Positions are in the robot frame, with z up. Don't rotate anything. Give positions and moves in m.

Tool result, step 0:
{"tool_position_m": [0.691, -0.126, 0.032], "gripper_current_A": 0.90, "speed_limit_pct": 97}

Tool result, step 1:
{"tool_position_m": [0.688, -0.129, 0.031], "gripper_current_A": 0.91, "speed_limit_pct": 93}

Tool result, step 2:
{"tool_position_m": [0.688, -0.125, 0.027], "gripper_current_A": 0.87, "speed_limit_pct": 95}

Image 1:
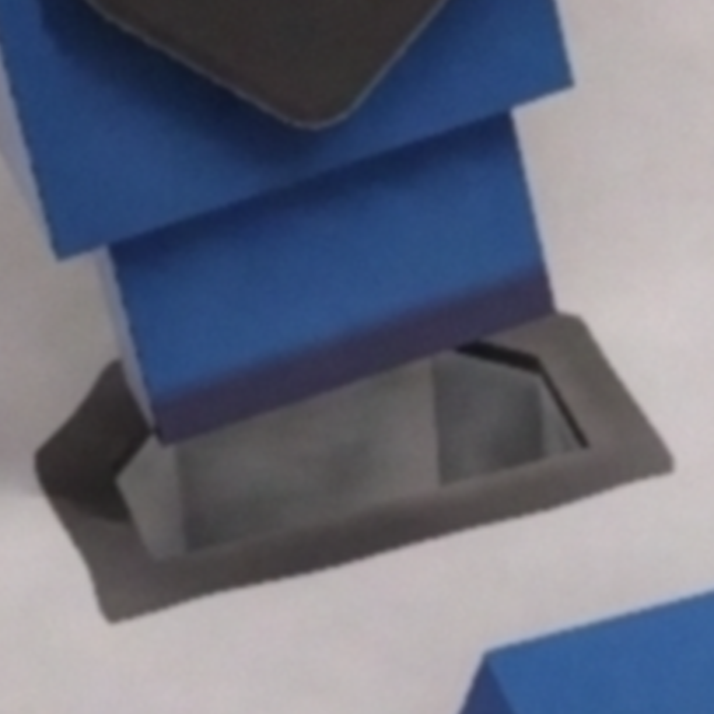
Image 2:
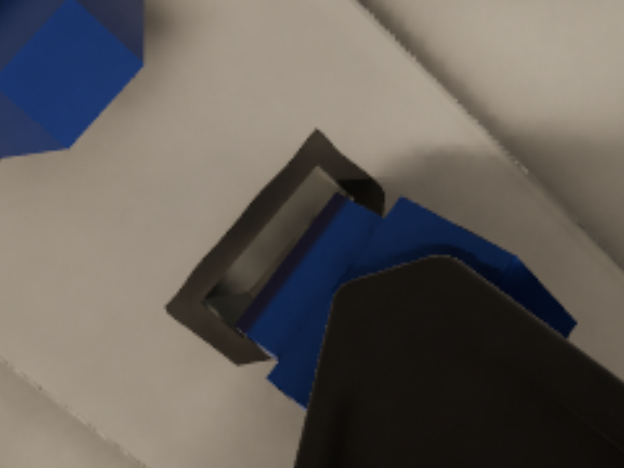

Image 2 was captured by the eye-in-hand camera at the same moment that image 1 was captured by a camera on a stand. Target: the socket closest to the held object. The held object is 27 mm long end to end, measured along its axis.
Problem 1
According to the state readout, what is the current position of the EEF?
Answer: [0.688, -0.125, 0.027]

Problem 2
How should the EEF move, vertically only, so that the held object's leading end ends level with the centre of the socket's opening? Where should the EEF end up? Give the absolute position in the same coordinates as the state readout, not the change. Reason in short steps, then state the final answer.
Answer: Now at [0.688, -0.125, 0.027]
Move by [0.000, 0.000, -0.005]
x: 0.688 + 0.000 = 0.688
y: -0.125 + 0.000 = -0.125
z: 0.027 - 0.005 = 0.022
Final answer: [0.688, -0.125, 0.022]
